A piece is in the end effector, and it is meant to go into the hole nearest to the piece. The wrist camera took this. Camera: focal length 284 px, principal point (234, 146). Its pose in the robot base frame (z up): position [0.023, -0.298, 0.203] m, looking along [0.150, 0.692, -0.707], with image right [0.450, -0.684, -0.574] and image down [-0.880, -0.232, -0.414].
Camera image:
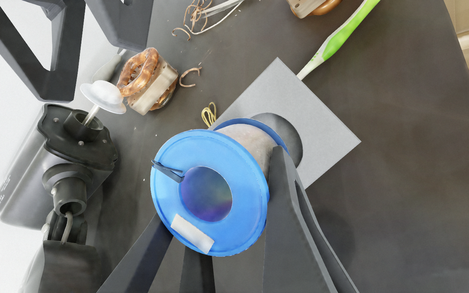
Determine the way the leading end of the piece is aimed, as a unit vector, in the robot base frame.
[0.50, 0.40, -0.77]

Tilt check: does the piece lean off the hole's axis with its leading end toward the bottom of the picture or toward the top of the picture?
Up

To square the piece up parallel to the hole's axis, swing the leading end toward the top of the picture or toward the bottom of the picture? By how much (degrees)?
Down, 7°

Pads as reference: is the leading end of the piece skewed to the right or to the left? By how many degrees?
Right, 1°

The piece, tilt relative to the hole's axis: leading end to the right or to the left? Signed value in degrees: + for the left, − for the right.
-9

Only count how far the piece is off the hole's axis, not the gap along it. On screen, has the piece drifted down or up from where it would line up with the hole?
Down

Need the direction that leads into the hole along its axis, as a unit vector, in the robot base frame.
[0.35, 0.52, -0.78]

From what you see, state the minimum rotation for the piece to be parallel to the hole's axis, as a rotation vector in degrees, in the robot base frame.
[5, 7, 7]
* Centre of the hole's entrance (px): (262, 151)
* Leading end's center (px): (244, 164)
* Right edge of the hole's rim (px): (302, 152)
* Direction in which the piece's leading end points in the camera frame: [0.39, -0.22, 0.89]
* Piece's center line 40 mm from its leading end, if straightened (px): (220, 182)
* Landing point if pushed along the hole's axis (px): (258, 155)
